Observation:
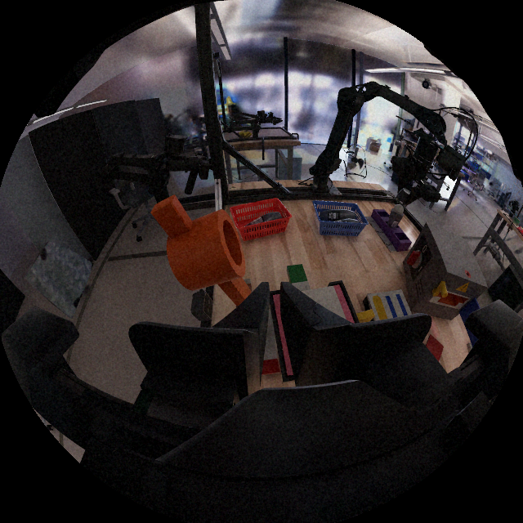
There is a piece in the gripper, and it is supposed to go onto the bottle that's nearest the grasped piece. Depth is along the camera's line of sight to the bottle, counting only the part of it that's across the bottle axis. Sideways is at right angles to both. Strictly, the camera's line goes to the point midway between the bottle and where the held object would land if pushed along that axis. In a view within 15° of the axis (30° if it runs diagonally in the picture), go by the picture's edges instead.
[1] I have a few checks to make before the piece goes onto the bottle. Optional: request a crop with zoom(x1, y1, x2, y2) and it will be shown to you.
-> zoom(350, 160, 450, 260)
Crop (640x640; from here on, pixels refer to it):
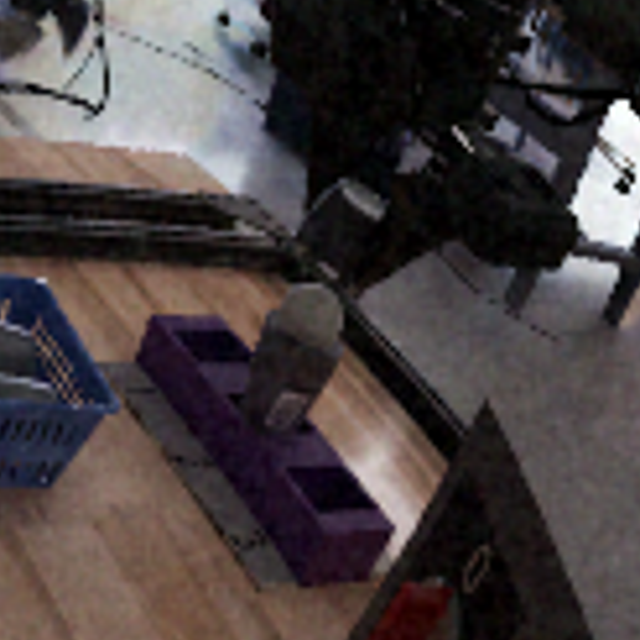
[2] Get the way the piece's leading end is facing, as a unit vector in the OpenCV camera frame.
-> [0.02, 0.55, 0.84]
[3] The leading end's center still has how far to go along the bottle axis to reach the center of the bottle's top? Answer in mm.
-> Can't tell exactly at this size: roughly 0 to 53 mm. A closer look would help.
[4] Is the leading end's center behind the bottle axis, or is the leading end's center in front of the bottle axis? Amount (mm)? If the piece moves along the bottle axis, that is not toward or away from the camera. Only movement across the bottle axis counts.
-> Can't tell exactly from this view: probably between 22.0 mm in front and 8.0 mm behind. I'd look again from closer, or from another side.
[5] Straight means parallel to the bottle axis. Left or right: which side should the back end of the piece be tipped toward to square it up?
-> Left
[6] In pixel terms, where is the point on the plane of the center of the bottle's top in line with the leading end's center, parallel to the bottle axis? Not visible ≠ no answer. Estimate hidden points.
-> [322, 291]
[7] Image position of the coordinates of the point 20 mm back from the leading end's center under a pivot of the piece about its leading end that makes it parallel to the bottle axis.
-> [352, 214]
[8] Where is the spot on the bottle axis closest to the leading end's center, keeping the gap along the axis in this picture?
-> [338, 248]
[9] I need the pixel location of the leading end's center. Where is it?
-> [338, 250]
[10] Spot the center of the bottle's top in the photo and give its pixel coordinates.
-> [323, 288]
